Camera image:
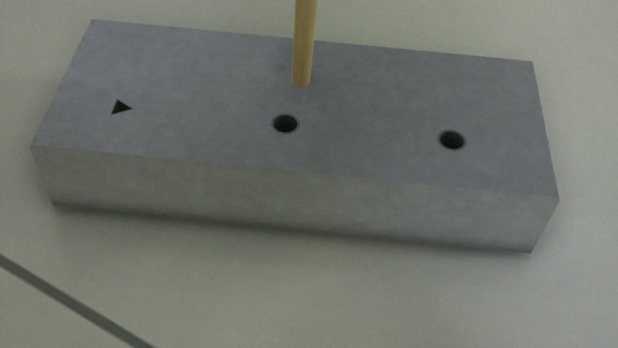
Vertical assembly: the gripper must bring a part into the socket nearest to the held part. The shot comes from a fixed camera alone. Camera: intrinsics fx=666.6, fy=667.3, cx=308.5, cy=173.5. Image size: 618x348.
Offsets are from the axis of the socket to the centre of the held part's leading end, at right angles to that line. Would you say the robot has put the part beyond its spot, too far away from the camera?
Yes

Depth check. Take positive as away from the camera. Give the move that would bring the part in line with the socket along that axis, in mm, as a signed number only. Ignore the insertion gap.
-6.5

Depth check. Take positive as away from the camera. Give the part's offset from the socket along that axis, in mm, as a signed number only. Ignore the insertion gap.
+6.5

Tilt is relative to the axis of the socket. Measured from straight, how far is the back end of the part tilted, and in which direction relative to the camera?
12°, toward the camera

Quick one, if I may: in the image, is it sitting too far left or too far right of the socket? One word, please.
right
